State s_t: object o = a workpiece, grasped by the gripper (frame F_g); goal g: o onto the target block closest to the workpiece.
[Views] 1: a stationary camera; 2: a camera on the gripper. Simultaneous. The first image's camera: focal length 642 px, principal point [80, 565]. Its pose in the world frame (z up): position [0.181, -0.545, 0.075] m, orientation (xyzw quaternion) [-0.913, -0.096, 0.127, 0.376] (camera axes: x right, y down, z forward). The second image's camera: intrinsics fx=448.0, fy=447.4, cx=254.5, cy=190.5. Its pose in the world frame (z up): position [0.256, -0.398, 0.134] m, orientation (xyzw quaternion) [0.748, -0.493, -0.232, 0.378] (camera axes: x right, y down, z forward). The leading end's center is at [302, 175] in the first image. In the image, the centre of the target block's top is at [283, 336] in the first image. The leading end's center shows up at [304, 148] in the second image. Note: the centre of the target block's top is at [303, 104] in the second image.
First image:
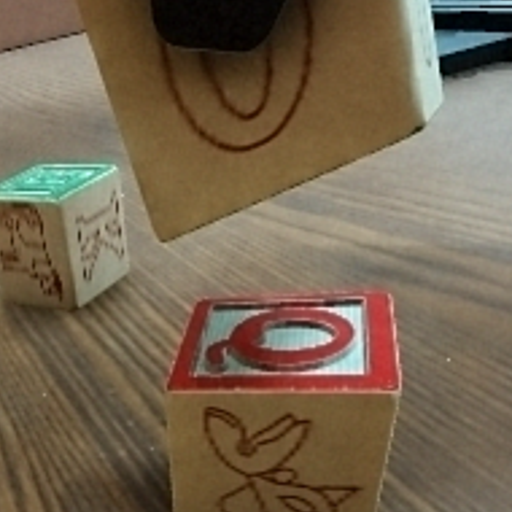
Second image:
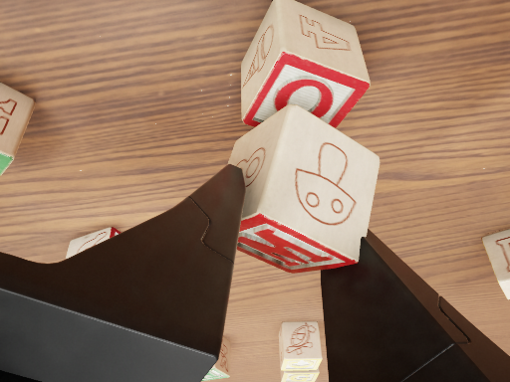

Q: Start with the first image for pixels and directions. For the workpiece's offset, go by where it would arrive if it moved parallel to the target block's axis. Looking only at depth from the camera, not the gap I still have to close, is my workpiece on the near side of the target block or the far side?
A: It's on the far side.
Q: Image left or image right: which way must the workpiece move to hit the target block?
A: Image left
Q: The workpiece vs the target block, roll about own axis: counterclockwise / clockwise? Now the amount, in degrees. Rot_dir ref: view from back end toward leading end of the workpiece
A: Clockwise, 9°
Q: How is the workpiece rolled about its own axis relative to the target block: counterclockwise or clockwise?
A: Clockwise
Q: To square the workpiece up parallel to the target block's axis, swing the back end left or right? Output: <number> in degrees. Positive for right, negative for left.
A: 18
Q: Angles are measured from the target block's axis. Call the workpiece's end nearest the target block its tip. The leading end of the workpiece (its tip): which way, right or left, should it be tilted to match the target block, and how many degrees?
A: Left, 18°
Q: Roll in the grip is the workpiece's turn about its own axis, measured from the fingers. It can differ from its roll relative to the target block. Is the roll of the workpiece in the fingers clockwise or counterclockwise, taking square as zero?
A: Clockwise
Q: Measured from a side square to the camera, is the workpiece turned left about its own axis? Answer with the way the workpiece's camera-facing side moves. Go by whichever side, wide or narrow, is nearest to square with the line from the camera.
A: Yes
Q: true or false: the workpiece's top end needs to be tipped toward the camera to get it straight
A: true
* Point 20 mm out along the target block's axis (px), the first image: [292, 181]
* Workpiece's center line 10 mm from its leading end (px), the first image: [281, 85]
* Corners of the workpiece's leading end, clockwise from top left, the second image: [234, 140], [292, 100], [383, 157], [313, 184]
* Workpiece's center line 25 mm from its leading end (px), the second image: [282, 231]
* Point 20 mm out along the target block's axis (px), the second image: [310, 153]
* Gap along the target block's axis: 20.0 mm
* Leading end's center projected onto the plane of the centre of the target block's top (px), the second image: [298, 100]
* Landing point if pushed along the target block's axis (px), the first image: [291, 328]
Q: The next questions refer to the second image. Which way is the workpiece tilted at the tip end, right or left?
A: Right
